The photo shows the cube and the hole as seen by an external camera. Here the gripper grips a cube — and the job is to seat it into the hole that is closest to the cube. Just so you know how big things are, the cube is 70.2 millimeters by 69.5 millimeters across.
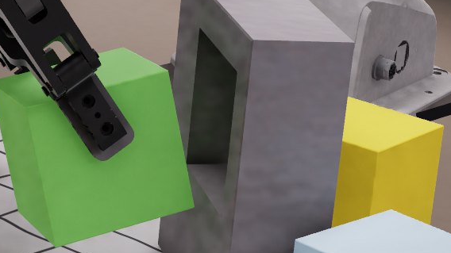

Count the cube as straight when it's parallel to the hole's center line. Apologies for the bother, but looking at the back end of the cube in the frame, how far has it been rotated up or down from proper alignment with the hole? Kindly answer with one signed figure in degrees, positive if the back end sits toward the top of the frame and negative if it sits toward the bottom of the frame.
-15°
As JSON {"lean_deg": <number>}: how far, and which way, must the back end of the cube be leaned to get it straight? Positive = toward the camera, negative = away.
{"lean_deg": -2}
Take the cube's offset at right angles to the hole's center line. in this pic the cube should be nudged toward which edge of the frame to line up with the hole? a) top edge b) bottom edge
a
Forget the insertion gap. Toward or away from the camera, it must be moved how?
Toward the camera
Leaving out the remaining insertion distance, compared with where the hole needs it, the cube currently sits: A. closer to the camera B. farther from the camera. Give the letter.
B
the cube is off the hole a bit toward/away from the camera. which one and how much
away, 20.5 mm
